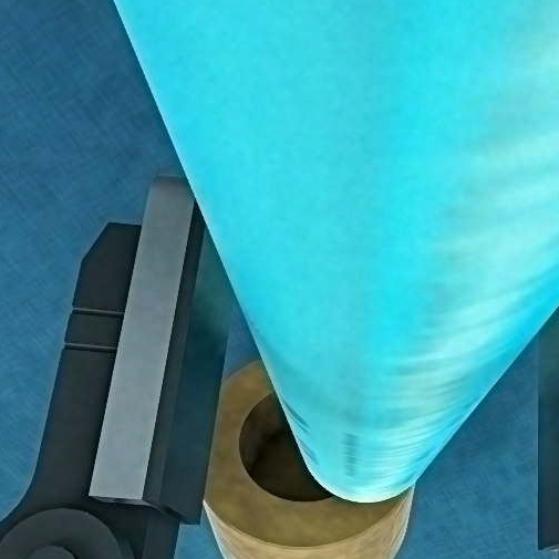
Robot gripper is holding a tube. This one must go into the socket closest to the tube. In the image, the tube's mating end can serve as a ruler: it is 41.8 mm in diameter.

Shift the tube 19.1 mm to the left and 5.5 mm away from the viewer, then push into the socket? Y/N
No. Swing the tube's tail end 20° away from the viewer, pivoting on its leading end. Then make that move, and slide it straight in.
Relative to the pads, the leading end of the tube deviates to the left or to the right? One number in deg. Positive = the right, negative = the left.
0
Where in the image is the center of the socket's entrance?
(307, 439)
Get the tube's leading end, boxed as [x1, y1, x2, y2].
[300, 373, 431, 502]
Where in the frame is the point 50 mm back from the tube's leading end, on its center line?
(371, 404)
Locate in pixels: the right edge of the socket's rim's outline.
(374, 438)
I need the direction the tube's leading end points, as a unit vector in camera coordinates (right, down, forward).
[-0.08, 0.25, 0.97]
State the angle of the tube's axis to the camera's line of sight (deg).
9°
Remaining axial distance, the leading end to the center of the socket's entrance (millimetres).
11.3 mm
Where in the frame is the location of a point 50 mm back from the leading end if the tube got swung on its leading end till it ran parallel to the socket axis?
(372, 343)
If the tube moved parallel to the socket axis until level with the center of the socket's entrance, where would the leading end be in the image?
(365, 453)
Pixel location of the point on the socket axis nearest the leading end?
(306, 422)
